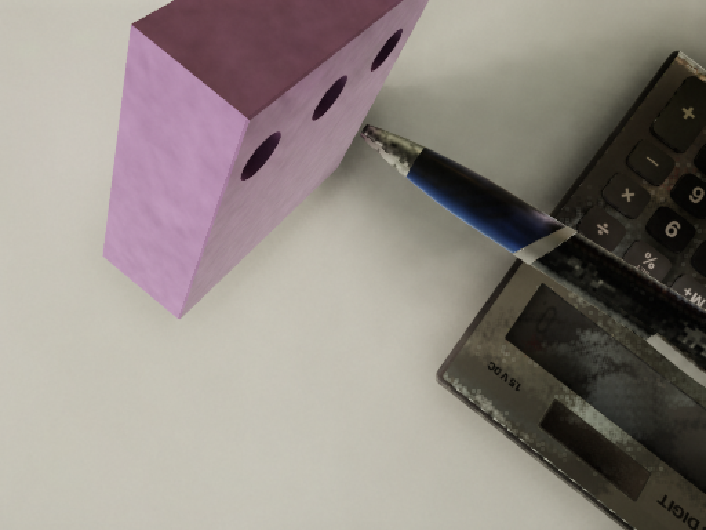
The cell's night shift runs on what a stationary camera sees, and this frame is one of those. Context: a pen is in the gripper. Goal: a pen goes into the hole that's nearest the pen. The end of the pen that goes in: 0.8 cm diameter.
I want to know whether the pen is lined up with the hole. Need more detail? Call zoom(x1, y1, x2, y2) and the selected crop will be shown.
zoom(270, 0, 520, 250)
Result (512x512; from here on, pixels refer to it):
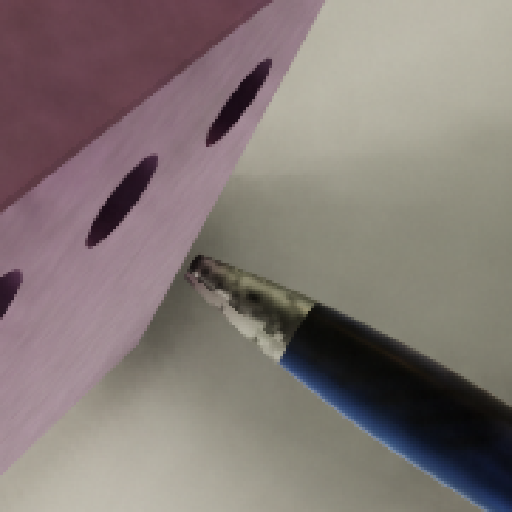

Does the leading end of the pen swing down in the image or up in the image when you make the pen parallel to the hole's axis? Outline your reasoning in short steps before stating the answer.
Leading end at (191, 266)
30 mm back along its center line: (414, 405)
If it were straight, that would be at (396, 430)
The difference has a component of 30.0 px up in the image
At about 8.94 px/mm, that's 30.0 / 8.94 = 3.4 mm
Its back end leans asin(3.4 / 30) = 7° that way, so its leading end points down in the image
Final answer: up

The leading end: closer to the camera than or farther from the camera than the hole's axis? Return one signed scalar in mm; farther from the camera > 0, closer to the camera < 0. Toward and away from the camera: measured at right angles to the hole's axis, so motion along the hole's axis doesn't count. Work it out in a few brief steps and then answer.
Leading end at (191, 266), hole at (122, 201)
Gap along the axis ≈ 11.4 mm
Pushed straight in, it lands at (115, 204)
Its miss has a component of 3.5 px closer to the camera
Scale that way ≈ 1.92 px/mm
Offset = 3.5 / 1.92 = 1.8 mm
Final answer: -1.8

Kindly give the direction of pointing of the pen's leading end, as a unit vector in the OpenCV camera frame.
[-0.84, -0.54, 0.07]
